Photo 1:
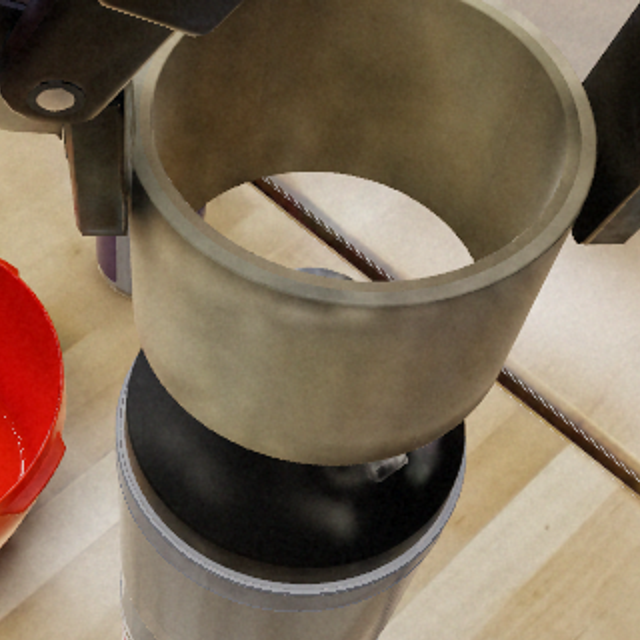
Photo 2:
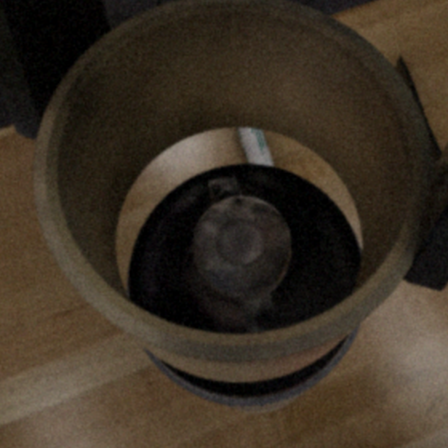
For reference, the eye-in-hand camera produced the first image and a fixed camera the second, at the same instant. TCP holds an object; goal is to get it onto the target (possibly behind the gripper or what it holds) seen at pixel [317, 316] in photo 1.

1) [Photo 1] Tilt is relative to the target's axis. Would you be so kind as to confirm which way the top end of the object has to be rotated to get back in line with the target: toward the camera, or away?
Away

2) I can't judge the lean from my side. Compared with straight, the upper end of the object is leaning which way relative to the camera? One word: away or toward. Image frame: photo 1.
toward

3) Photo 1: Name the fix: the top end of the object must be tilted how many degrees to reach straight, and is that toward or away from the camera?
1.5 degrees away from the camera

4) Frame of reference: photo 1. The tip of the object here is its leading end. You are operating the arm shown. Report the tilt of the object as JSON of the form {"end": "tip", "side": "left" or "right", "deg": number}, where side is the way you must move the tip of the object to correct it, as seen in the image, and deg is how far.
{"end": "tip", "side": "left", "deg": 1.8}
